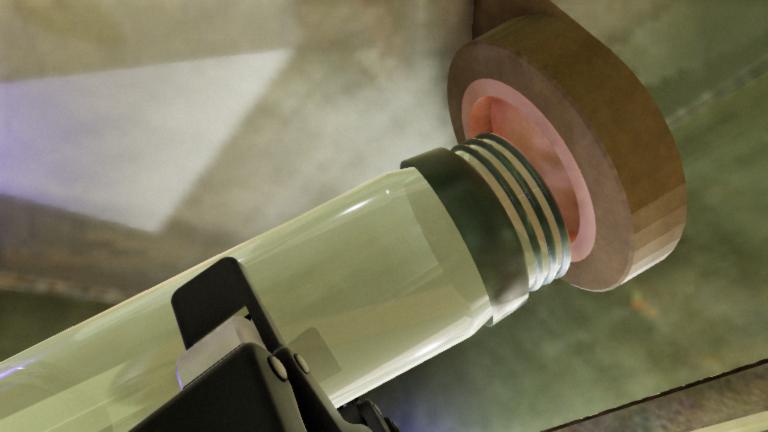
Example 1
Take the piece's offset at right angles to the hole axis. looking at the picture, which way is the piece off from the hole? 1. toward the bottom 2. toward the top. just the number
1
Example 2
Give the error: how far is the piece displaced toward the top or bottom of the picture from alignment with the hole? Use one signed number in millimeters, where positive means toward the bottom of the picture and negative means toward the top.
+10 mm
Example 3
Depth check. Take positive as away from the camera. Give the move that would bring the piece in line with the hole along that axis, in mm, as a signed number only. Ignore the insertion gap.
-3
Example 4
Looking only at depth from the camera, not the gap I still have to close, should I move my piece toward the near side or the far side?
Toward the near side.
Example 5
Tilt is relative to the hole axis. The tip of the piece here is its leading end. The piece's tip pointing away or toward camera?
away
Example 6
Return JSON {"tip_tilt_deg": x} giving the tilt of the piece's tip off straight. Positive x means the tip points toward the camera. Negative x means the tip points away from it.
{"tip_tilt_deg": -2}
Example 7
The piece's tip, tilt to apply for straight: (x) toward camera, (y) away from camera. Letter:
x
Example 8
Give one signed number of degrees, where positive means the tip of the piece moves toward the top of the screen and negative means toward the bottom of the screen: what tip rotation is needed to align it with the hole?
3
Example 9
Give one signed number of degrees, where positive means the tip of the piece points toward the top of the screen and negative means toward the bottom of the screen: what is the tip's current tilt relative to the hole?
-3
